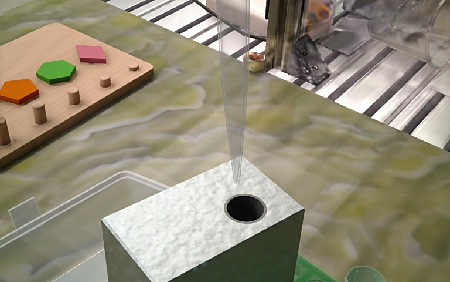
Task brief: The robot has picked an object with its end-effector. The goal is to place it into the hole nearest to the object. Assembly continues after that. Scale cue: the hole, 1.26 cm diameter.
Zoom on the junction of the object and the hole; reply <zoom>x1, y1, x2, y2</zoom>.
<zoom>160, 60, 330, 230</zoom>
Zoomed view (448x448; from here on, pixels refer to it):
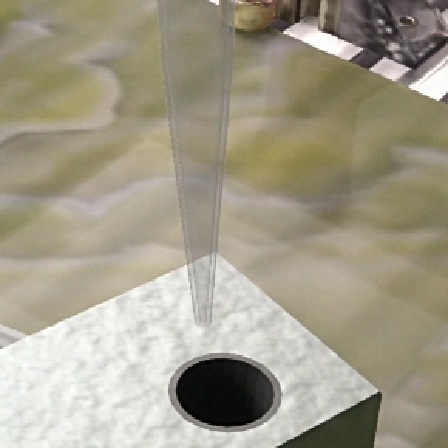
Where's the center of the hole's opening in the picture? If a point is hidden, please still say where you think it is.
x=225, y=391
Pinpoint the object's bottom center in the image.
x=202, y=323
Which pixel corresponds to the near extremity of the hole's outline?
x=222, y=427
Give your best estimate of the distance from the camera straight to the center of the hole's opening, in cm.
21.1 cm
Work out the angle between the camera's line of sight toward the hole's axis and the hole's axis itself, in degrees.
46
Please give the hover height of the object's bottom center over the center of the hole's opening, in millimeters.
9.6
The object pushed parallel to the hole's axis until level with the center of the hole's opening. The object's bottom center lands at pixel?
x=199, y=379
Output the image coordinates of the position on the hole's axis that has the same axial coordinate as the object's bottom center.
x=229, y=335
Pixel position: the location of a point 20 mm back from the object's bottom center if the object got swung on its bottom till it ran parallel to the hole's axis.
x=211, y=195
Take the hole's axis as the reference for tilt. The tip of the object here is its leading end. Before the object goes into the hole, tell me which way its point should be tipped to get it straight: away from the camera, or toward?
Away
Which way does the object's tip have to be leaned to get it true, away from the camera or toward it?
Away
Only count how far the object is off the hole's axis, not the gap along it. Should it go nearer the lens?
Yes
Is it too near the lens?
No
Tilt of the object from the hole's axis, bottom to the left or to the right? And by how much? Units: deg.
4° right
